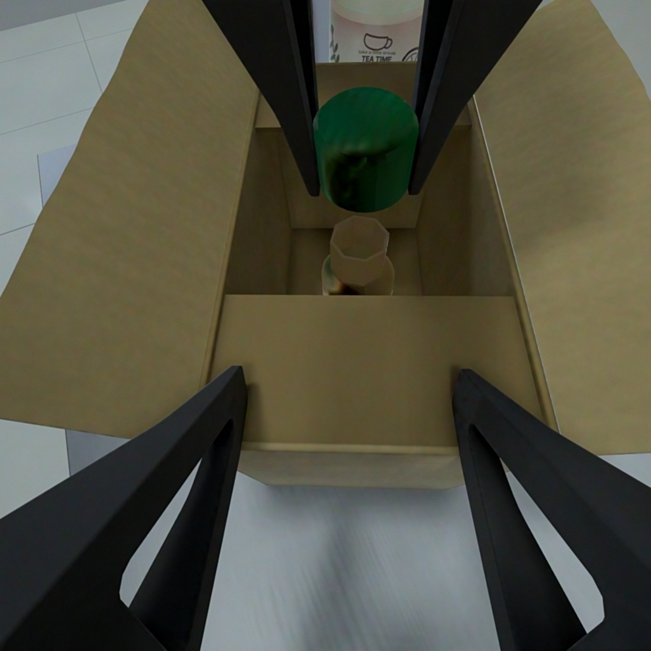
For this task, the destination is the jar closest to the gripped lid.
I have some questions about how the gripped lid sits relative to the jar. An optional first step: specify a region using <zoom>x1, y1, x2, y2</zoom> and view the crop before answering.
<zoom>260, 10, 520, 270</zoom>
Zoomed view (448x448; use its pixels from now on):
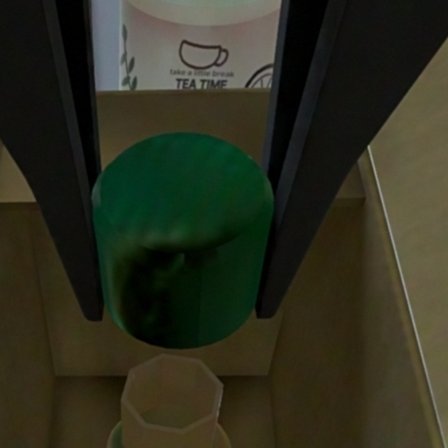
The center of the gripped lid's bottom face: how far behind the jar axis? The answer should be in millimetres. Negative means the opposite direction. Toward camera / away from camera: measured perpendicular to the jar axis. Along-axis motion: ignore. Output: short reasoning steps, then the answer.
Bottom at (179, 285), jar at (172, 391)
Gap along the axis ≈ 36.8 mm
Pushed straight on, it lands at (171, 403)
Its miss has a component of 11.5 px toward the viewer
Scale that way ≈ 3.04 px/mm
Offset = 11.5 / 3.04 = 3.8 mm
Final answer: -3.8
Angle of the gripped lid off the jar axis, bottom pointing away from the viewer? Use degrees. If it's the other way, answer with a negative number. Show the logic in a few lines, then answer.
If it were straight, the gripped lid would be seen about 49° from end-on
It's seen about 42° from end-on
Its rear end leans 49 - 42 = 7° toward the viewer, so its bottom points away from the viewer
Final answer: 7
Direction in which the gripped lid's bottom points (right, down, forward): [0.06, 0.34, 0.94]
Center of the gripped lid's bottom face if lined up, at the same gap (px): (180, 273)
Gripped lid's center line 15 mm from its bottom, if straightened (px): (184, 219)
